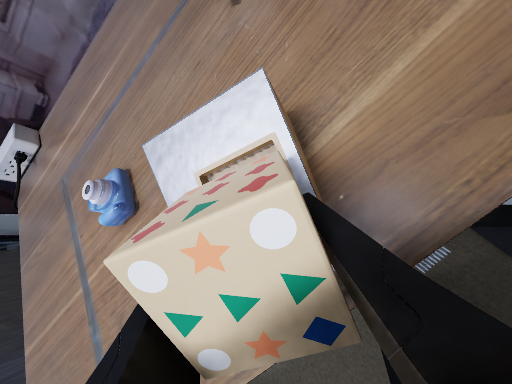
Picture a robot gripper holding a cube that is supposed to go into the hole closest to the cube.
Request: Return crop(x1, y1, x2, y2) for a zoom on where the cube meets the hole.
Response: crop(160, 70, 460, 370)
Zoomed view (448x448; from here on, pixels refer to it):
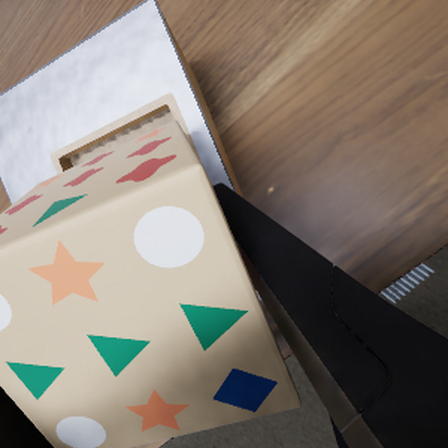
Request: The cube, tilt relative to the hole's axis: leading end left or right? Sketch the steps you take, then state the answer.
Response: Leading end at (137, 217)
50 mm back along its center line: (121, 323)
If it were straight, that would be at (67, 276)
The difference has a component of 49.2 px right
At about 4.33 px/mm, that's 49.2 / 4.33 = 11.4 mm
Its rear end leans asin(11.4 / 50) = 13° that way, so its leading end points left
Answer: Left
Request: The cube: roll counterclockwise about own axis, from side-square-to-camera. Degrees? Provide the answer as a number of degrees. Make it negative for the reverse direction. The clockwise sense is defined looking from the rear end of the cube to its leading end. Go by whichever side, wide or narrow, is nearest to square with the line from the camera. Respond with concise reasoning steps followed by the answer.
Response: Across its leading end, its midline runs from (74, 243) to (207, 189)
Square to the camera, that would run from (64, 207) to (210, 228)
So it's rolled about 33° counterclockwise
Answer: 33
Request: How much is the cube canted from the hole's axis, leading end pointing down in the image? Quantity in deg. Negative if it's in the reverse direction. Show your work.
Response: Leading end at (137, 217)
50 mm back along its center line: (121, 323)
If it were straight, that would be at (67, 276)
The difference has a component of 44.1 px down in the image
At about 4.38 px/mm, that's 44.1 / 4.38 = 10.1 mm
Its rear end leans asin(10.1 / 50) = 12° that way, so its leading end points up in the image
Answer: -12
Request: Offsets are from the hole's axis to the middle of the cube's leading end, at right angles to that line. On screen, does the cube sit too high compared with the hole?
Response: No
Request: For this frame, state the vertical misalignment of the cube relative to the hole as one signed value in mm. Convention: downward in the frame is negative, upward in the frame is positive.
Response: -6.6 mm
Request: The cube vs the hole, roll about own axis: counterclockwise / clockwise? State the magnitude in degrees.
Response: Clockwise, 1°
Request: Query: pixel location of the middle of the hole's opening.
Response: (134, 192)
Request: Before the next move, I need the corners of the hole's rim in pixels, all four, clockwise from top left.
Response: (57, 158), (167, 102), (221, 232), (105, 270)
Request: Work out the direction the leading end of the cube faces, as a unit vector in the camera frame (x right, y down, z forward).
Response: [0.05, -0.33, 0.94]
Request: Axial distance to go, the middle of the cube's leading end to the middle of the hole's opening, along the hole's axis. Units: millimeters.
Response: 17.4 mm
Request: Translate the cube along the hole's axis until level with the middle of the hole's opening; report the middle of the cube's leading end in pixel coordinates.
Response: (149, 208)
